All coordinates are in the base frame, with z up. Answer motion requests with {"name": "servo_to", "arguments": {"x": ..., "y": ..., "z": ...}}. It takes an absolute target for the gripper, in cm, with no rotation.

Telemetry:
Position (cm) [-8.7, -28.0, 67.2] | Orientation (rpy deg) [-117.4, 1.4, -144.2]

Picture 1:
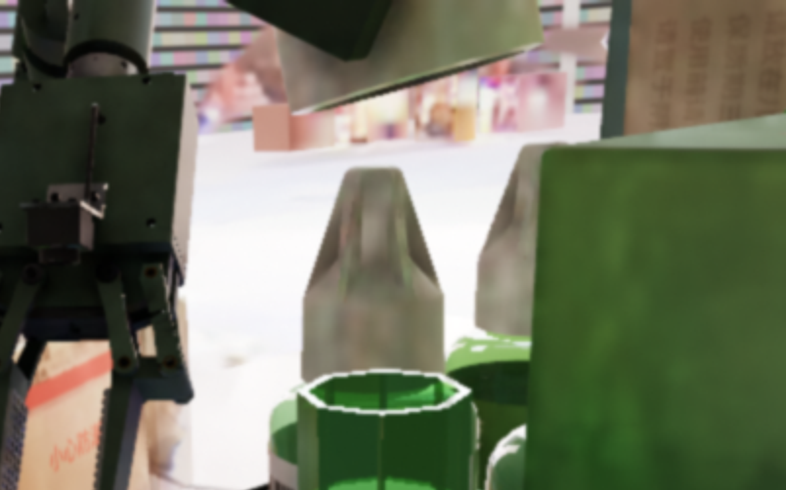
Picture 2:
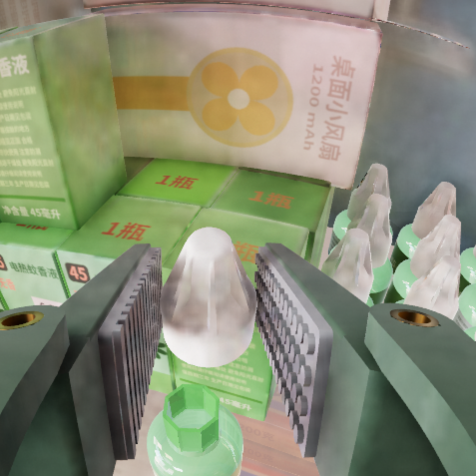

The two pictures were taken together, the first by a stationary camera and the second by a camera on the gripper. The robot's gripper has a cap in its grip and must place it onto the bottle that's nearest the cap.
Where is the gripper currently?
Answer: [-8.7, -28.0, 67.2]
